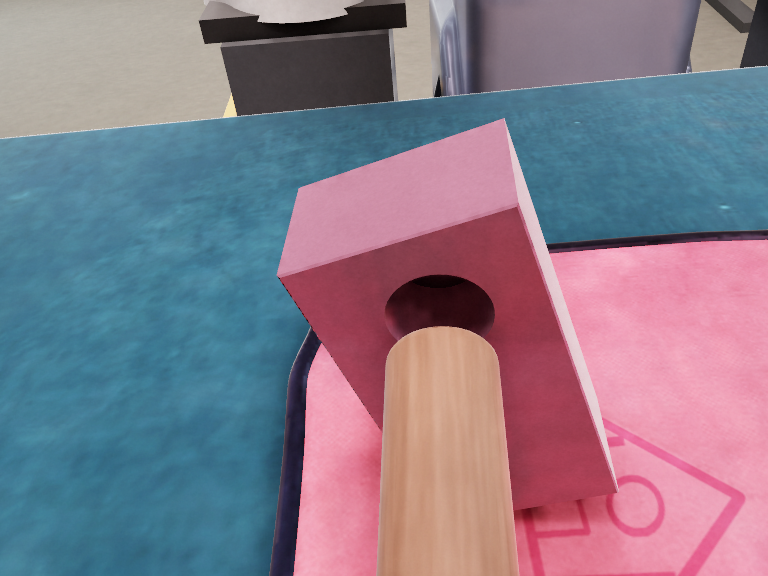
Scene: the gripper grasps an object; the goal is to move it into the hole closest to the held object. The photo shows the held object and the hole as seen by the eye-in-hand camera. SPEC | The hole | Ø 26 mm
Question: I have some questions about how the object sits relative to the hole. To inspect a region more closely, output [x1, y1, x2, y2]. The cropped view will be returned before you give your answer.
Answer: [220, 190, 580, 550]
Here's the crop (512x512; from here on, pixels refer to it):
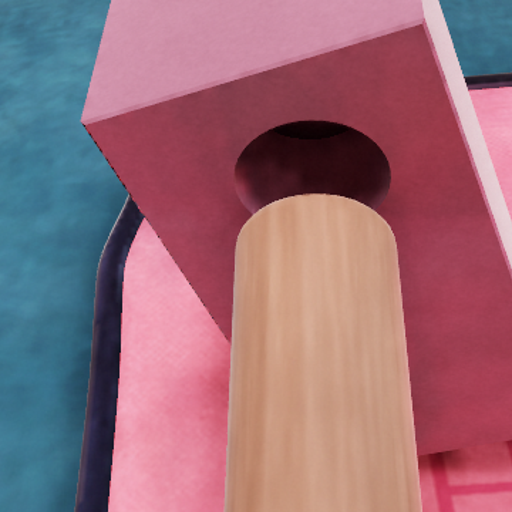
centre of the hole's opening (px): (311, 179)
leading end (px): (315, 237)
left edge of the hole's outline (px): (233, 181)
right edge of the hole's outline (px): (391, 178)
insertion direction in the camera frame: [0.05, -0.66, 0.75]
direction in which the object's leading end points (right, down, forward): [0.04, -0.72, 0.69]
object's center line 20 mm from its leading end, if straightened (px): (317, 341)
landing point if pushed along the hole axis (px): (314, 182)

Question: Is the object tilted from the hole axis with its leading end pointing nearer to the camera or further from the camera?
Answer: nearer

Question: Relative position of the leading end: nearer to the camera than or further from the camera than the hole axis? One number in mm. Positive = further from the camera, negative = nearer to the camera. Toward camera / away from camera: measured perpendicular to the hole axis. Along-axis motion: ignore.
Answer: +0.5
